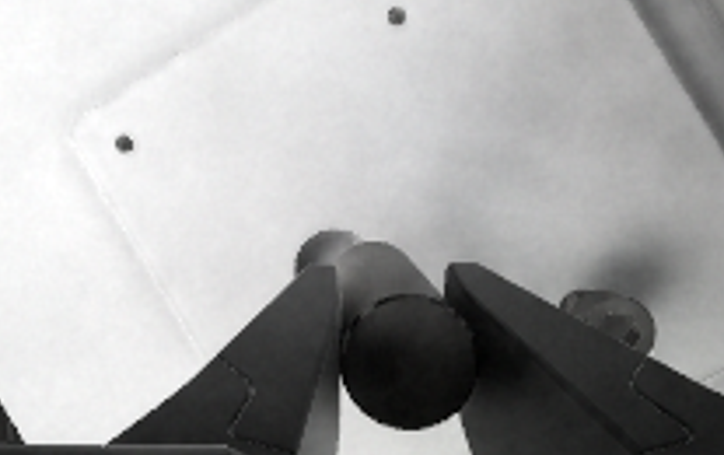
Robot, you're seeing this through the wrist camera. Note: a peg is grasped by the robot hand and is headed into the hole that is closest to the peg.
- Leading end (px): (373, 285)
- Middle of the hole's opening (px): (336, 271)
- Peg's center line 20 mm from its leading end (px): (384, 309)
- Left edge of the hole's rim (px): (294, 270)
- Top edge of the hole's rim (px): (336, 229)
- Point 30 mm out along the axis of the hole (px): (340, 301)
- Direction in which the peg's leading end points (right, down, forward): [0.07, -0.05, 1.00]
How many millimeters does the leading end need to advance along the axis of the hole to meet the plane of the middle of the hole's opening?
Can't tell exactly when looking along the axis: roughly 16 to 33 mm. A look from the side would help.
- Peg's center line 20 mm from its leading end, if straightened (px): (382, 309)
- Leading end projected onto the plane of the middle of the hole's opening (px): (367, 268)
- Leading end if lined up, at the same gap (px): (338, 288)
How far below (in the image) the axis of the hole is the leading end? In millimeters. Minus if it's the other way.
-1
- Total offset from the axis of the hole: 6 mm
